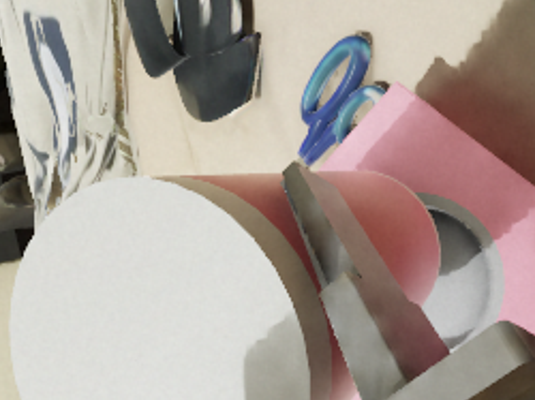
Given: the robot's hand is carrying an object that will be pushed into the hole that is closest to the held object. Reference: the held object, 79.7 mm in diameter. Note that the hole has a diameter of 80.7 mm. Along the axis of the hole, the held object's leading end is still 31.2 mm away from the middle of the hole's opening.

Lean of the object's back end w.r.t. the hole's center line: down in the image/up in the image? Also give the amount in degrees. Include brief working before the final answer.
Leading end at (358, 251)
50 mm back along its center line: (321, 269)
If it were straight, that would be at (318, 238)
The difference has a component of 28.8 px down in the image
At about 2.45 px/mm, that's 28.8 / 2.45 = 11.8 mm
Its back end leans asin(11.8 / 50) = 14° that way, so its leading end points up in the image
Answer: down, 14°
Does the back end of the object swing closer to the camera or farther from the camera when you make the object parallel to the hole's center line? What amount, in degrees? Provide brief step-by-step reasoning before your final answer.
Leading end at (358, 251)
50 mm back along its center line: (321, 269)
If it were straight, that would be at (318, 238)
The difference has a component of 10.0 px closer to the camera
At about 2.24 px/mm, that's 10.0 / 2.24 = 4.5 mm
Its back end leans asin(4.5 / 50) = 5° that way, so its leading end points farther from the camera
Answer: farther, 5°
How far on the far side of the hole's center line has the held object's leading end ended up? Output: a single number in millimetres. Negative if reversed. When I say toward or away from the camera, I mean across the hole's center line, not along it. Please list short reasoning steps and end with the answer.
Leading end at (358, 251), hole at (410, 278)
Gap along the axis ≈ 31.2 mm
Pushed straight in, it lands at (376, 256)
Its miss has a component of 37.7 px farther from the camera
Scale that way ≈ 1.82 px/mm
Offset = 37.7 / 1.82 = 20.7 mm
Answer: 20.7
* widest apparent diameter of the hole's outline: 155 px
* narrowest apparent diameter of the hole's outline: 151 px
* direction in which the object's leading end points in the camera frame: [0.39, -0.07, 0.92]
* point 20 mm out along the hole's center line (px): (400, 276)
